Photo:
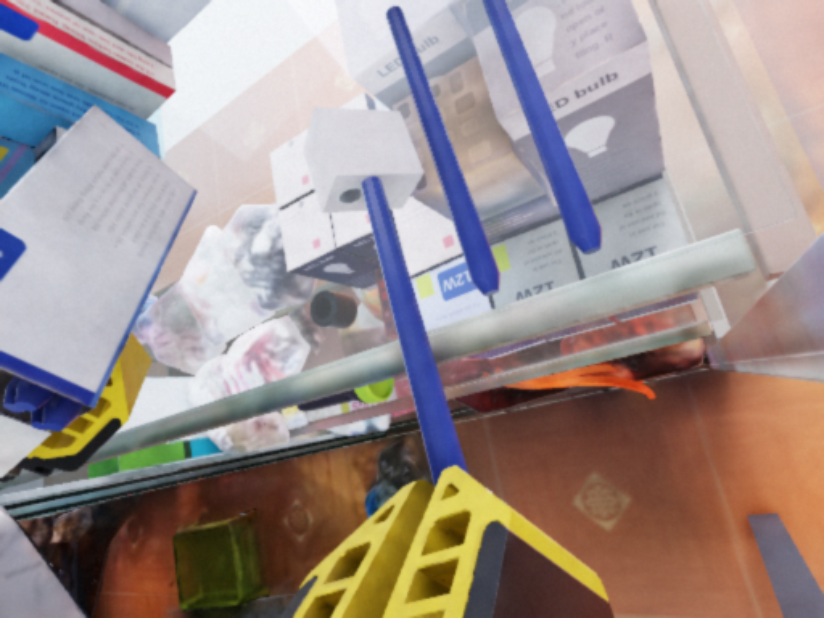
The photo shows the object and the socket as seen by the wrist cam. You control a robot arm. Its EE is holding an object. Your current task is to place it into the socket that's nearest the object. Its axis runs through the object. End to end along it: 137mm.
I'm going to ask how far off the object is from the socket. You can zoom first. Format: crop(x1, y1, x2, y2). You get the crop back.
crop(290, 100, 460, 270)
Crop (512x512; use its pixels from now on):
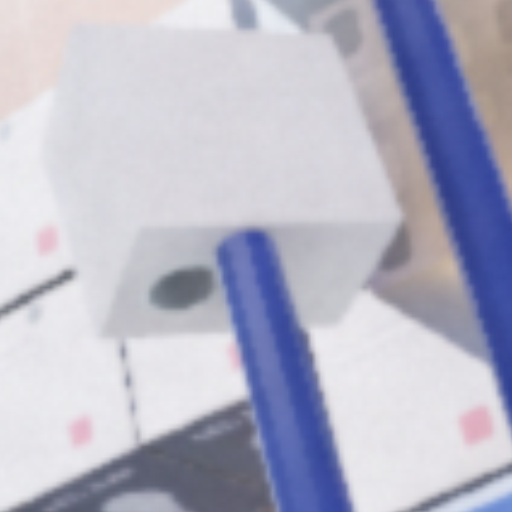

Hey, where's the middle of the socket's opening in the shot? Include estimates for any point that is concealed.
(183, 289)

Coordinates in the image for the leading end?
(245, 252)

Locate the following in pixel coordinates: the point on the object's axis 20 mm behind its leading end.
(279, 378)

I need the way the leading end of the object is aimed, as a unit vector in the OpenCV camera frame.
[-0.24, -0.87, 0.43]

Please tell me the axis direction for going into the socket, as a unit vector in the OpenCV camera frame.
[-0.31, -0.90, 0.30]

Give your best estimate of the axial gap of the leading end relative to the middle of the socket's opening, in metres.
0.0020

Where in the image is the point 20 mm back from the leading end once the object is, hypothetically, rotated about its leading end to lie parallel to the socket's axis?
(292, 387)

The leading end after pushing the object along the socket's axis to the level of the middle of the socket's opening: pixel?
(240, 239)

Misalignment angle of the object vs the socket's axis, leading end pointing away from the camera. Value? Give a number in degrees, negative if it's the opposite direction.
8.1

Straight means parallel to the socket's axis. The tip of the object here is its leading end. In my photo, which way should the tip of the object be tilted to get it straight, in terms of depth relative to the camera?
Toward the camera

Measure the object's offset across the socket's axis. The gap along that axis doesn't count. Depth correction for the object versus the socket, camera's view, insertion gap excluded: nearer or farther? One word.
farther

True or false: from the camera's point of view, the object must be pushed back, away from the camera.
True
